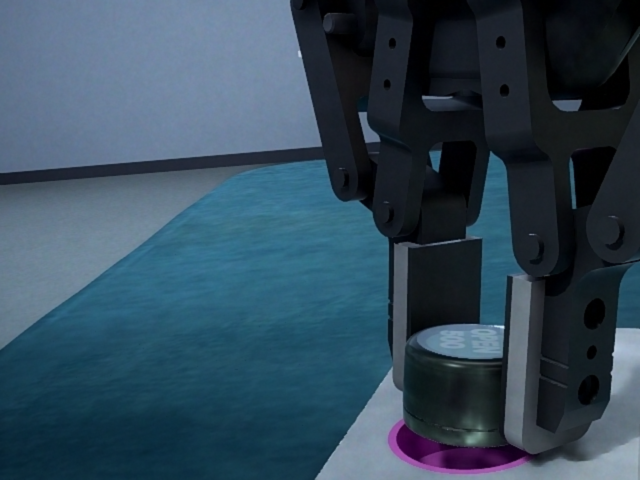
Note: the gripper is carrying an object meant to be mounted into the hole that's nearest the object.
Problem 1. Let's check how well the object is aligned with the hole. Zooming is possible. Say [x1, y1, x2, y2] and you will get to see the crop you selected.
[360, 200, 640, 480]
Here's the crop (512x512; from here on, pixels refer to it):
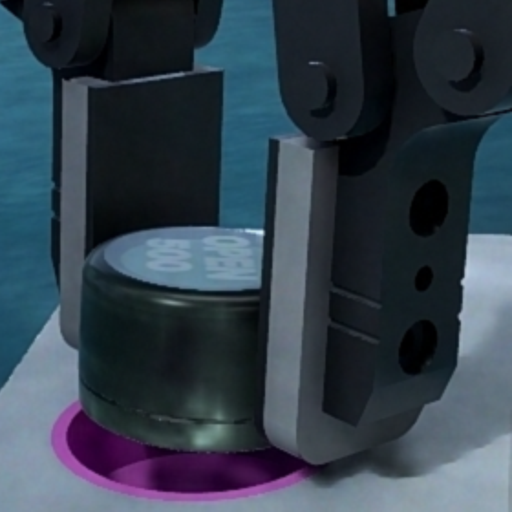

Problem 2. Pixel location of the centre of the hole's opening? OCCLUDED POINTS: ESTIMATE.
(196,429)

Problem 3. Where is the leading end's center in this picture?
(197,402)

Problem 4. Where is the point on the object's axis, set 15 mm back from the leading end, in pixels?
(201,288)

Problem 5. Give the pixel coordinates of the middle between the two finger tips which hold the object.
(233,336)

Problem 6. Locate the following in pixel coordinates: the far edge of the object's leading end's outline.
(194,358)

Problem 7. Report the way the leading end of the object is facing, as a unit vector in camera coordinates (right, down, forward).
[0.00, 0.98, 0.21]

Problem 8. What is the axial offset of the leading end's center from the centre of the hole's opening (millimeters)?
3.7 mm

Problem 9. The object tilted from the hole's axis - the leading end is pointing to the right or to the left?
left

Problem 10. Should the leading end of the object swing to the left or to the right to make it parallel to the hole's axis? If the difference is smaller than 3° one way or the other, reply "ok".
right

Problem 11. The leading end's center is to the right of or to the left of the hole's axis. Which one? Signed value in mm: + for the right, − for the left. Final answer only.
+0.4

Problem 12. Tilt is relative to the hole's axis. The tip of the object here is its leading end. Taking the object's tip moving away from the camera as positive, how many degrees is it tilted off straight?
-2.3°

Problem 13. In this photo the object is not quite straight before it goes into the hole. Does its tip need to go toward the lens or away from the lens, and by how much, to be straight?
Away from the lens, 2.3°

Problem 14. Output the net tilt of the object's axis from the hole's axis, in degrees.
5.8°
